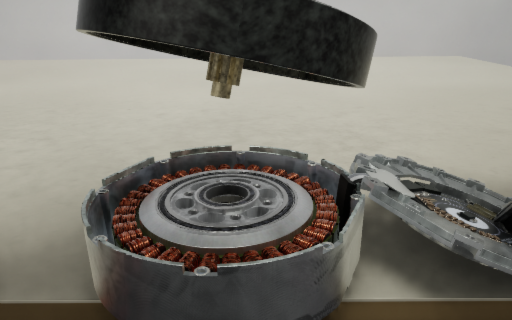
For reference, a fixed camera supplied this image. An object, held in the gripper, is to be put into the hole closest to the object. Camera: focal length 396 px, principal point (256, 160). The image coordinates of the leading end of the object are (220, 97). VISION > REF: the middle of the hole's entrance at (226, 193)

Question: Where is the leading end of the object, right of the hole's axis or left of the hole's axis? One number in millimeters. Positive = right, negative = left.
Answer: -1.0
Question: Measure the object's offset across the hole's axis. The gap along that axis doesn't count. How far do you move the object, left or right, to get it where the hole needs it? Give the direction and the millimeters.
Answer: 1.0 mm right
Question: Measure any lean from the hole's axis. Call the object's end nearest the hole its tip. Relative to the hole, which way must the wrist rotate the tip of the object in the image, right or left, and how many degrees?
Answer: Right, 12 degrees
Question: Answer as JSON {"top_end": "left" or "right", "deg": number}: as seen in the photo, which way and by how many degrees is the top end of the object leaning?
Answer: {"top_end": "right", "deg": 12}
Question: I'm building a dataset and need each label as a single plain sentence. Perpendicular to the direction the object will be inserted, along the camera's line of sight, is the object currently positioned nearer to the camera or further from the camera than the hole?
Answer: It is positioned nearer to the camera.
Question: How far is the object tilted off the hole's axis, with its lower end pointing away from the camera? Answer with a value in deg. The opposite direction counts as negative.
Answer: -8
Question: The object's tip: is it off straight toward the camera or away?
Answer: Toward, by 8°.
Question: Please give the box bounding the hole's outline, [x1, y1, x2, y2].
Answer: [205, 184, 248, 202]
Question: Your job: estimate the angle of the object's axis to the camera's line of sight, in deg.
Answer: 87°
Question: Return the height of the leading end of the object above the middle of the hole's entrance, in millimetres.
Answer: 35.0 mm
